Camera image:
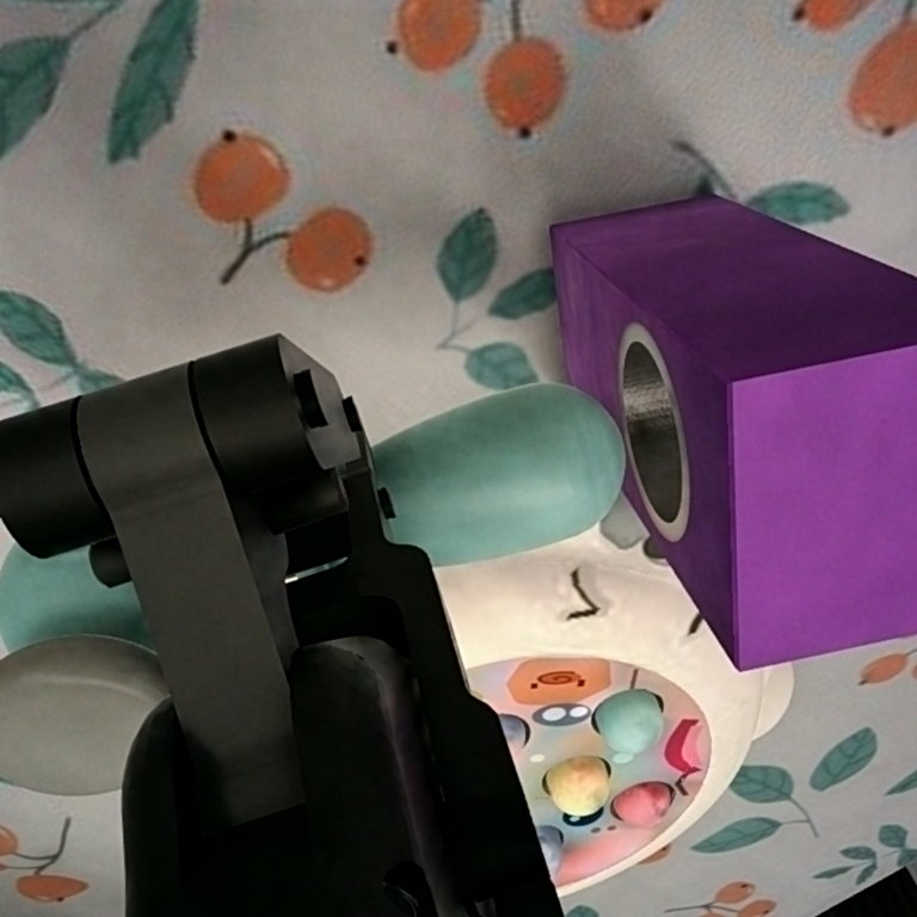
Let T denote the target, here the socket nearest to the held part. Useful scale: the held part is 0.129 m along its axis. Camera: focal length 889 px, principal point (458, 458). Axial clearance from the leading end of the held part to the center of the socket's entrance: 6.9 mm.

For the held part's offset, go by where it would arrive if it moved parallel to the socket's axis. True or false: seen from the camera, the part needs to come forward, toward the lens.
False
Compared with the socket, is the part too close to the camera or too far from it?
Too close
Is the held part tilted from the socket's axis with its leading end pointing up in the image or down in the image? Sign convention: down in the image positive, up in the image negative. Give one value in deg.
-5
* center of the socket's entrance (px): (650, 433)
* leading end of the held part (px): (620, 439)
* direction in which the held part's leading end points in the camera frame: [0.96, -0.29, 0.04]
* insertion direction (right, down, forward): [0.98, -0.20, 0.04]
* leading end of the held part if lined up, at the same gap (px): (618, 439)
